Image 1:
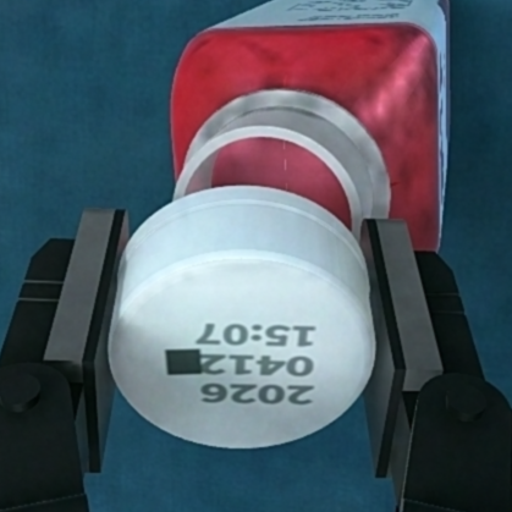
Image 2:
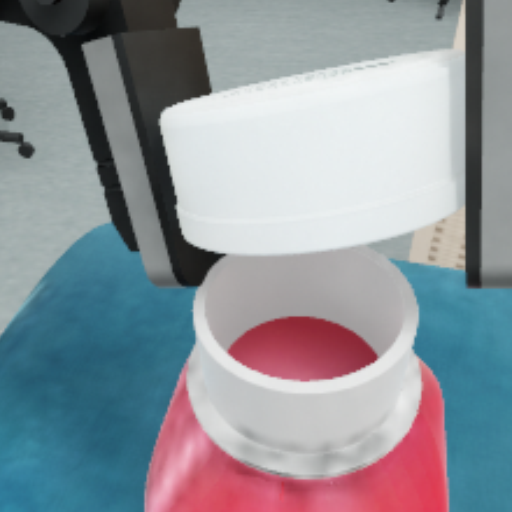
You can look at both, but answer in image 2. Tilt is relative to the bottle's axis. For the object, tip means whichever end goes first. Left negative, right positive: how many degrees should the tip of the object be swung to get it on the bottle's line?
-9°
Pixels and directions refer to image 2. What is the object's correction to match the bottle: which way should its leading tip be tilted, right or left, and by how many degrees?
Left, 9 degrees
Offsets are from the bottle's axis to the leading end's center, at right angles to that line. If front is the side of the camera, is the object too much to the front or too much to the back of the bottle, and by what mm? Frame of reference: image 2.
Too much to the back, 6.7 mm.
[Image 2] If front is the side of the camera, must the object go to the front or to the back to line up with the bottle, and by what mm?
To the front, 6.7 mm.
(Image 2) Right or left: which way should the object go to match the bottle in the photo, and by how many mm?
Left, 2.0 mm
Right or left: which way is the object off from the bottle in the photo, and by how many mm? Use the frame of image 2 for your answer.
Right, 2.0 mm
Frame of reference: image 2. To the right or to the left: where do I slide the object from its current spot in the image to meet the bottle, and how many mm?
To the left, 2.0 mm
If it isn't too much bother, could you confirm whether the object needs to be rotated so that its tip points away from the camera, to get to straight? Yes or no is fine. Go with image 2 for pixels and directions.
Yes
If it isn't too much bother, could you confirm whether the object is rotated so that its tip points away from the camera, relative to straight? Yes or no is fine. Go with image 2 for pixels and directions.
No
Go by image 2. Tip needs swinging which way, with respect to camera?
Away from the camera.
